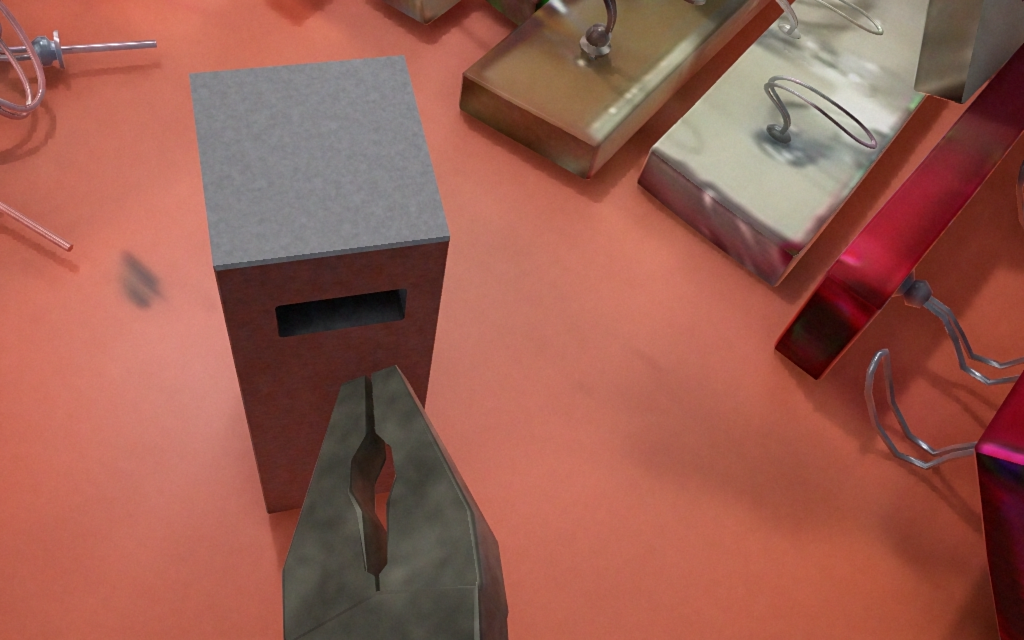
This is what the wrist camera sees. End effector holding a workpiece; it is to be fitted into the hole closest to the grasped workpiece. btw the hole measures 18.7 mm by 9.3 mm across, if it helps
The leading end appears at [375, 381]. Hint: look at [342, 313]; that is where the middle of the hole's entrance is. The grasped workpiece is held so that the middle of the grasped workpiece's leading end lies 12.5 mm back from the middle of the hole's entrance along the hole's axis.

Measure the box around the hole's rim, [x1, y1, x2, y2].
[274, 287, 407, 338]

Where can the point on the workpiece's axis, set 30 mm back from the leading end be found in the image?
[392, 581]

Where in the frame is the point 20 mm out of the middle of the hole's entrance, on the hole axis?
[366, 439]

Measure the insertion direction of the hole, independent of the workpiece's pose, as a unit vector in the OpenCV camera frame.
[-0.24, -0.86, 0.45]

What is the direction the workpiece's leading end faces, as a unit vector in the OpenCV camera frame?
[-0.16, -0.76, 0.63]

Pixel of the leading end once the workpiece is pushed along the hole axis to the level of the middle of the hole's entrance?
[359, 304]

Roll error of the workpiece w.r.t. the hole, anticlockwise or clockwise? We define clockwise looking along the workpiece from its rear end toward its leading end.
anticlockwise

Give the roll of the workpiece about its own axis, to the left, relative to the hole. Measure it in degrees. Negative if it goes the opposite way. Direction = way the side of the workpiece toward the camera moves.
24

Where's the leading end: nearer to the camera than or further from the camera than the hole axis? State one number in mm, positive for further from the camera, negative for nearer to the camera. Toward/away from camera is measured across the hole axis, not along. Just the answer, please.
-1.6

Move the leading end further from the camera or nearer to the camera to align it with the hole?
further

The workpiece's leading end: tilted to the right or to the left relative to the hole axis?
right

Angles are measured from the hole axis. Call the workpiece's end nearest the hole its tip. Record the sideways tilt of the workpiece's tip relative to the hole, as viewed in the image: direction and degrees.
Right, 5°

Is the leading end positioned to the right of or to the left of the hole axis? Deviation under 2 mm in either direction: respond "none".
right

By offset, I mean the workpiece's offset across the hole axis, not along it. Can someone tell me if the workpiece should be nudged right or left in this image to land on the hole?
It should be nudged left.

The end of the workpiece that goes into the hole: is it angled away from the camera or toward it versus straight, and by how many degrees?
Away from the camera, 11°

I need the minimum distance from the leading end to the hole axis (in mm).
3.1 mm
